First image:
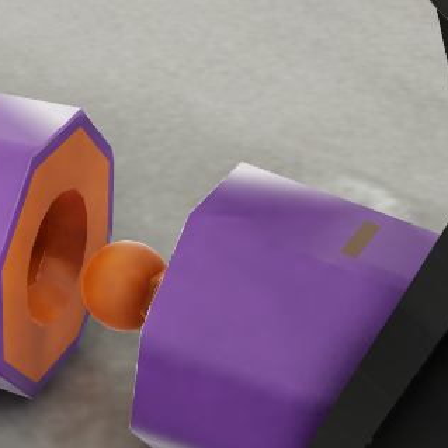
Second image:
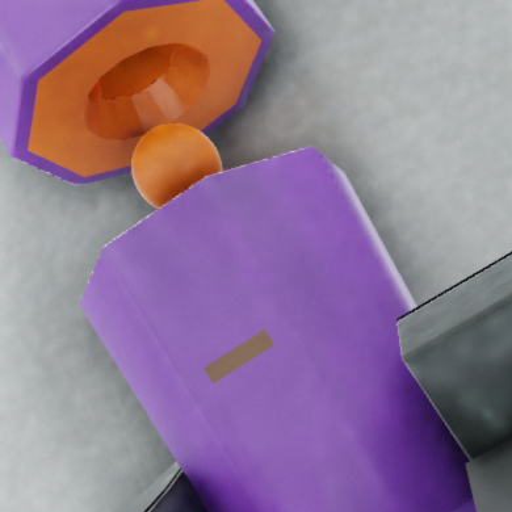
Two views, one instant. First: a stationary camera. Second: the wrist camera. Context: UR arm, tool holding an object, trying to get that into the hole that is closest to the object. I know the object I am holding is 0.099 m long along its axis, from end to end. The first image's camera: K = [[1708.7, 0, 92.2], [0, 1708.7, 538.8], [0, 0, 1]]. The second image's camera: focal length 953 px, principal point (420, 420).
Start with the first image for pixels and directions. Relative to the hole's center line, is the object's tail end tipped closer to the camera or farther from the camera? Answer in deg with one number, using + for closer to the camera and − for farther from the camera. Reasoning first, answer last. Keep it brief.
If it were straight, the object would be seen about 69° from end-on
It's seen about 69° from end-on
Its tail end leans 69 - 69 = 0°
=> 0
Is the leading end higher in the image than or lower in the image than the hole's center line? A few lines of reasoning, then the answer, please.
Leading end at (86, 272), hole at (57, 257)
Gap along the axis ≈ 4.9 mm
Pushed straight in, it lands at (51, 262)
Its miss has a component of 7.0 px down in the image
Scale that way ≈ 8.15 px/mm
Offset = 7.0 / 8.15 = 0.9 mm
=> Lower
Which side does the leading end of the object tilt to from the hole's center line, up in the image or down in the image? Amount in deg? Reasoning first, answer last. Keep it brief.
Leading end at (86, 272)
30 mm back along its center line: (312, 351)
If it were straight, that would be at (318, 333)
The difference has a component of 18.7 px down in the image
At about 8.6 px/mm, that's 18.7 / 8.6 = 2.2 mm
Its tail end leans asin(2.2 / 30) = 4° that way, so its leading end points up in the image
=> Up, 4 degrees
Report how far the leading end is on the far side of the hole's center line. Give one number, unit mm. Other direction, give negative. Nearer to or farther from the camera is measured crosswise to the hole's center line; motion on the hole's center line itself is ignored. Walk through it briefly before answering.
The first image: leading end at (86, 272), hole at (57, 257)
The second image: leading end at (155, 132), hole at (147, 92)
Let g be the gap along the axis, d the offset away from the first image's camera, and s the offset downward in the first image
s ≈ 0.9 mm
In the first image it looks 4.0 mm out along the axis: 0.93 g + 0.37 d = 4.0
In the second image it looks -1.7 mm across the axis (right is positive): 0.94 d - 0.34 s = -1.7
Solving: g = 4.9 mm, d = -1.5 mm
=> -1.5
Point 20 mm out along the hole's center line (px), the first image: (206, 296)
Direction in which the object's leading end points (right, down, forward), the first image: [-0.88, -0.36, 0.30]
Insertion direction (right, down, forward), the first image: [-0.91, -0.29, 0.31]
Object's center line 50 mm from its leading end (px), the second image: (356, 478)
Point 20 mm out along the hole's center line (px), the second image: (228, 223)
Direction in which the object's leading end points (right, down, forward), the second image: [-0.50, -0.86, 0.05]
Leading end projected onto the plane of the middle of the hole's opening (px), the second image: (136, 100)
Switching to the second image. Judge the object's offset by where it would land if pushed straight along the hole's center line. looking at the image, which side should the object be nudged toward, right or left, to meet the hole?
right
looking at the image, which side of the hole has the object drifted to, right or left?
left
